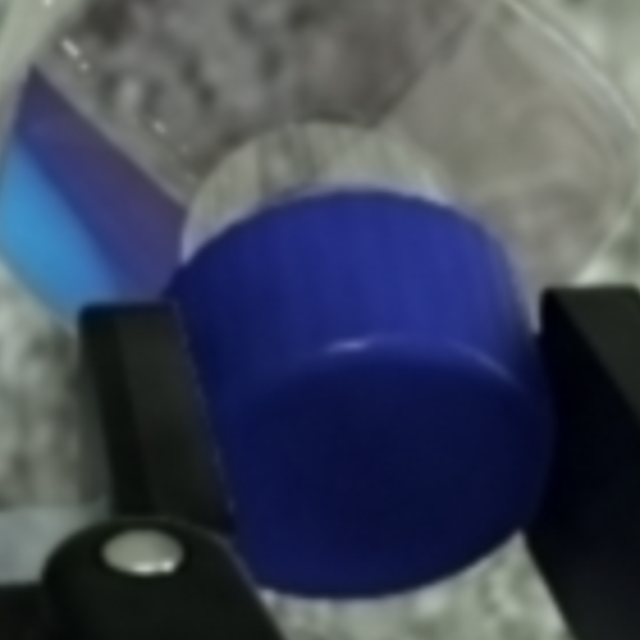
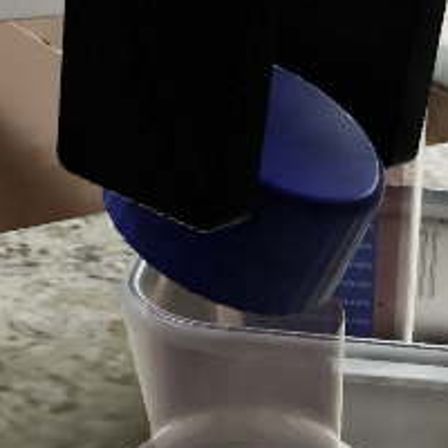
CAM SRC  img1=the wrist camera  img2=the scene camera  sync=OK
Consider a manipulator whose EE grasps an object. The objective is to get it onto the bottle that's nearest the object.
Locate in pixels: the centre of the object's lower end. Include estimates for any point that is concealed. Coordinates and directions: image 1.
(335, 334)
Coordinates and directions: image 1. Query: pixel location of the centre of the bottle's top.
(331, 323)
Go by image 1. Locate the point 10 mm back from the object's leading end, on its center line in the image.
(353, 422)
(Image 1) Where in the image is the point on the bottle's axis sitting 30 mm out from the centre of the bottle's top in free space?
(361, 454)
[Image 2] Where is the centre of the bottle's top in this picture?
(245, 309)
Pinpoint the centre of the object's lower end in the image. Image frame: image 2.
(224, 229)
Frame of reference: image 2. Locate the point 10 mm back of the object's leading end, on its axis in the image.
(255, 167)
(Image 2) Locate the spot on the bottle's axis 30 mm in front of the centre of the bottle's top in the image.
(242, 81)
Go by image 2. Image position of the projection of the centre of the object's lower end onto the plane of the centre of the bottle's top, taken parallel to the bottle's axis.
(226, 304)
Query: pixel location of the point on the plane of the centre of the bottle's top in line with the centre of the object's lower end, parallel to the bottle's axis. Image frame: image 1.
(325, 294)
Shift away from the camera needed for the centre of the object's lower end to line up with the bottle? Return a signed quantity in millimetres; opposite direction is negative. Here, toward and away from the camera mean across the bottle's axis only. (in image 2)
-1.2
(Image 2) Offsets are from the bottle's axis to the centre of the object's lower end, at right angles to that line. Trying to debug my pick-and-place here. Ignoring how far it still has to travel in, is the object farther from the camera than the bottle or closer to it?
Farther
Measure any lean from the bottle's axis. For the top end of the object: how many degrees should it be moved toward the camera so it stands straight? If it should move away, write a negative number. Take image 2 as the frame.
-11°
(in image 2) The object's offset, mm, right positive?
-2.4 mm
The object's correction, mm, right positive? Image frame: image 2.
2.4 mm
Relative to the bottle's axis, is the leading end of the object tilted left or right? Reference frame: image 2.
left
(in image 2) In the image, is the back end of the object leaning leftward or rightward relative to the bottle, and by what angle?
Rightward, 22°
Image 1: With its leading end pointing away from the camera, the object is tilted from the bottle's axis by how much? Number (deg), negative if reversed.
-25
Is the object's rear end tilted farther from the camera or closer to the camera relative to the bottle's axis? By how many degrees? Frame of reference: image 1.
25 degrees farther
